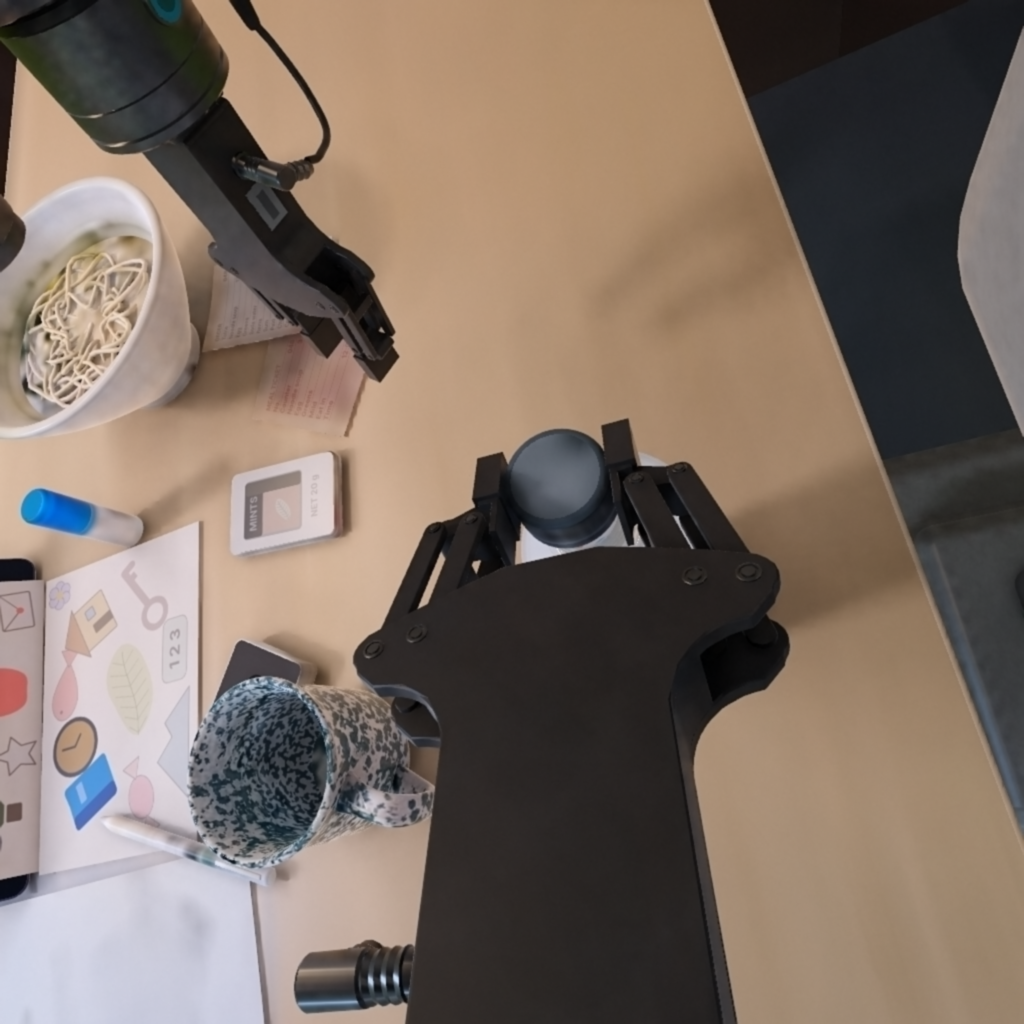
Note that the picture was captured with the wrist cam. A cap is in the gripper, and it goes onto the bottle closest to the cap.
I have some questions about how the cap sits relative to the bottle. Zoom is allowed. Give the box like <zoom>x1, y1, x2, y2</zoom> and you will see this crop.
<zoom>510, 410, 680, 580</zoom>
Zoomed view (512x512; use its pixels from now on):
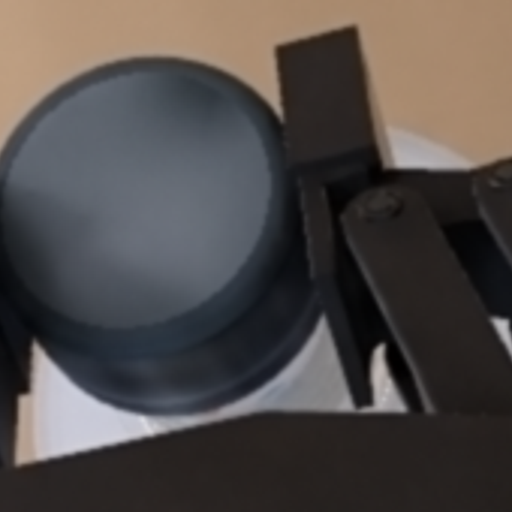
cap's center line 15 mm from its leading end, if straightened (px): [133, 225]
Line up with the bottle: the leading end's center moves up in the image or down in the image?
down
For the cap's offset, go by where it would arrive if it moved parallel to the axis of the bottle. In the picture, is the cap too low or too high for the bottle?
It's too high in the picture.
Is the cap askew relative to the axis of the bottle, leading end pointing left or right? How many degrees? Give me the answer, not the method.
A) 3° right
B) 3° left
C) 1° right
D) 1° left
B
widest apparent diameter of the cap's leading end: 314 px
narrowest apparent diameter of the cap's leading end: 280 px
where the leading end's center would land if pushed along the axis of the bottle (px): [199, 288]
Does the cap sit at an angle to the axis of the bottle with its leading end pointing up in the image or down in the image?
down
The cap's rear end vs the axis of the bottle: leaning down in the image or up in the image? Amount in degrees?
up, 6°
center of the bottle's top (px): [211, 306]
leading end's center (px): [179, 269]
